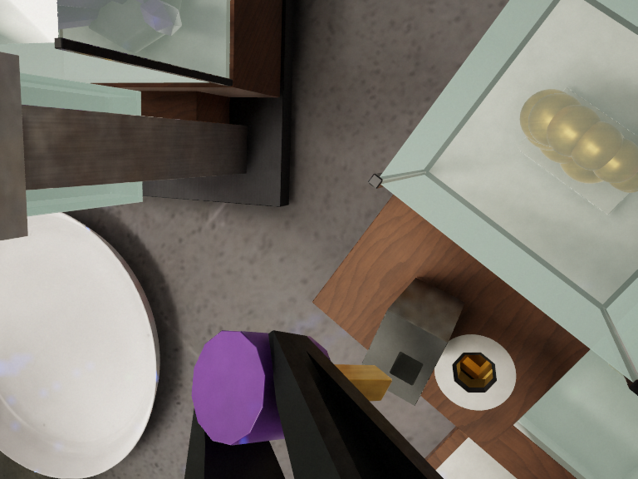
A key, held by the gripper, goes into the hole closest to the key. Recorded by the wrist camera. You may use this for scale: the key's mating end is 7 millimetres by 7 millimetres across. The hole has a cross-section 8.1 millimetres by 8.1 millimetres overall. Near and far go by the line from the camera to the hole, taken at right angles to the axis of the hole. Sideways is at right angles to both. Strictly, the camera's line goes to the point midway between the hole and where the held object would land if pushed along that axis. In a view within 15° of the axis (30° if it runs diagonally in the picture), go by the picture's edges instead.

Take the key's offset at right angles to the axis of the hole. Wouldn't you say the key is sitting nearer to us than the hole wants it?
Yes

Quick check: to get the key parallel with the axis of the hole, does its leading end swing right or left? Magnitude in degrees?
27 deg left

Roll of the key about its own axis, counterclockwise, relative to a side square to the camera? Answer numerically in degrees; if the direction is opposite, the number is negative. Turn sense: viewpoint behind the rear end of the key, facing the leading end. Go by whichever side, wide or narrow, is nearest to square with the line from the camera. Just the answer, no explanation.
-36

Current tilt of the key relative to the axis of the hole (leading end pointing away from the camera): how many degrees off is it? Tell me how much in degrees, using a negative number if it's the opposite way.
6

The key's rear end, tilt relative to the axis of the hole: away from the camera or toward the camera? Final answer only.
Toward

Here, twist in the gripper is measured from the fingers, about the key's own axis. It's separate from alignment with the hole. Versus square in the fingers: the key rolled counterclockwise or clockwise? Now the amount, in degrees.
30 deg counterclockwise
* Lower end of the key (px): x=383, y=382
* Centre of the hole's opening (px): x=406, y=368
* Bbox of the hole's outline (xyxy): [389, 351, 423, 386]
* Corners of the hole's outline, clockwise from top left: x=399, y=351, x=423, y=364, x=412, y=386, x=389, y=372
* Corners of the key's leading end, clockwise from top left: x=380, y=368, x=395, y=379, x=386, y=397, x=371, y=385
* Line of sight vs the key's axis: 34 deg
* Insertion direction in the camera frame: [0.35, -0.14, 0.93]
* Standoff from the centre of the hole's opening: 18.6 mm
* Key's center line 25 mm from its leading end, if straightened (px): x=357, y=423
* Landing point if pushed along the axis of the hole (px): x=397, y=359
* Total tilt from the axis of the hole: 27 deg
